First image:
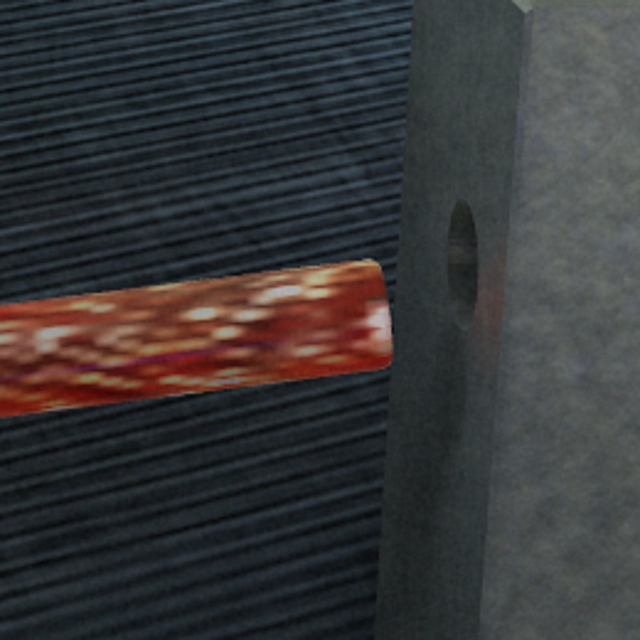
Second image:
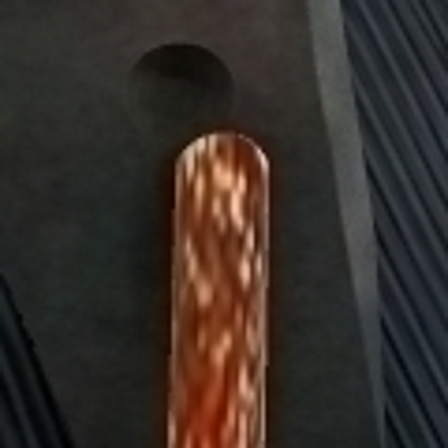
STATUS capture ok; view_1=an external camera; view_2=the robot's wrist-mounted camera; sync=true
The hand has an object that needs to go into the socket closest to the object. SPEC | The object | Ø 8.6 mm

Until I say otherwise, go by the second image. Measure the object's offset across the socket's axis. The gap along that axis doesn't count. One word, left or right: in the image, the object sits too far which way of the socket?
right

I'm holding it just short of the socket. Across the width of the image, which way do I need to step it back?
To the left.

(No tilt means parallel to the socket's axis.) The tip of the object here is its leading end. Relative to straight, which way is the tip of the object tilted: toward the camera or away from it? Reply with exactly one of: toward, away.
toward

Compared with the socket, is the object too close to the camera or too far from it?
Too far

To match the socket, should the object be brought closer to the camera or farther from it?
Closer

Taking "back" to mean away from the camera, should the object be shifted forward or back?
forward
